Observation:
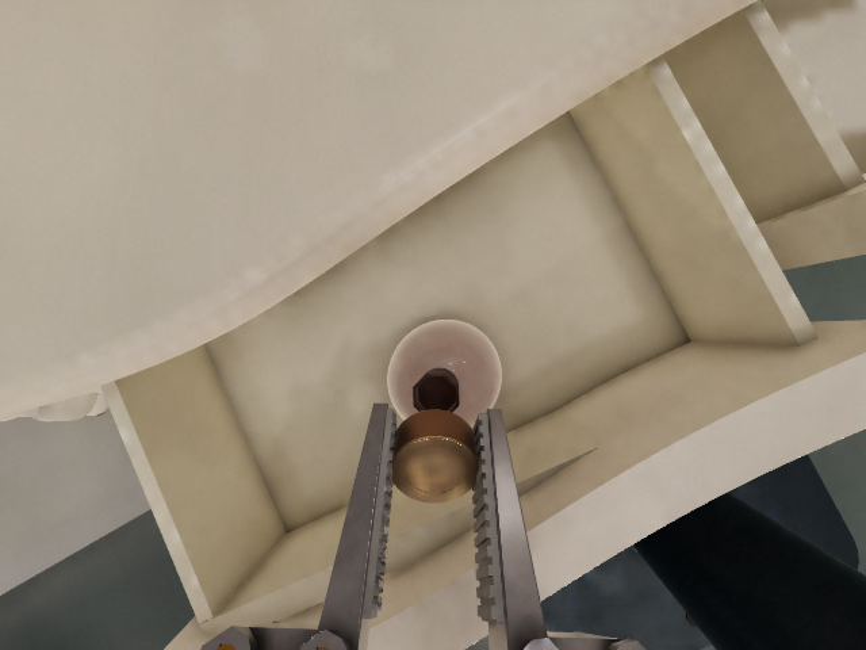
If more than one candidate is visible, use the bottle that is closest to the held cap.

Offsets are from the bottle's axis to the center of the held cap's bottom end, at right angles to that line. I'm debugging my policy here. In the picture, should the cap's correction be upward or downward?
Upward
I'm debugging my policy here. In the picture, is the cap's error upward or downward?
Downward
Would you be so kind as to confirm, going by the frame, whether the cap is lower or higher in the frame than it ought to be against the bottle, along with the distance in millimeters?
Lower, 8.7 mm
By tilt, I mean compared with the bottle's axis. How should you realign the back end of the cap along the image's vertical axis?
Tilt it up
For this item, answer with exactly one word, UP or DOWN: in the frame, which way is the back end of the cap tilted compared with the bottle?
DOWN
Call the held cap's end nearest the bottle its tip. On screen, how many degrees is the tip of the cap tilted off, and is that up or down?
25°, up
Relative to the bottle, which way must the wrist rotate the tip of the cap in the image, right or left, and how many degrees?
Right, 5 degrees
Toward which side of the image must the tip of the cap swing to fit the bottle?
Right
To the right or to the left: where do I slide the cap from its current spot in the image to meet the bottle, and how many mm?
To the left, 2.7 mm
